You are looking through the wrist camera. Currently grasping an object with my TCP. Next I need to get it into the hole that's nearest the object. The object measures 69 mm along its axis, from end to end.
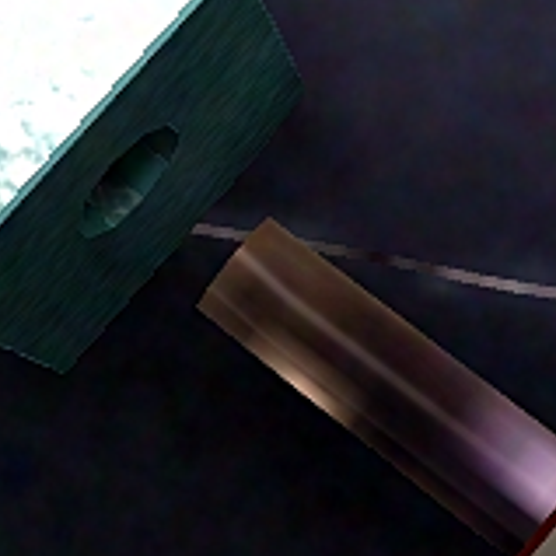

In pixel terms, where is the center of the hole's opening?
(129, 181)
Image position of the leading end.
(233, 263)
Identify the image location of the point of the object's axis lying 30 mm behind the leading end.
(500, 472)
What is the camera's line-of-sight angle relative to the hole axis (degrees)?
71°
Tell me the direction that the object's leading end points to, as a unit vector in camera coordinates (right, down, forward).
[-0.79, -0.62, 0.01]
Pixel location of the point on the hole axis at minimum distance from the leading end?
(240, 275)
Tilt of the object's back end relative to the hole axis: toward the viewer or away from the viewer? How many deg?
away, 9°
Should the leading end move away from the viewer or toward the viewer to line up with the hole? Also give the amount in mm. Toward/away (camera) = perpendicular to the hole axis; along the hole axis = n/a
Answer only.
away, 4.6 mm
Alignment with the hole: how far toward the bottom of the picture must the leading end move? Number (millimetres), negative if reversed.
0.4
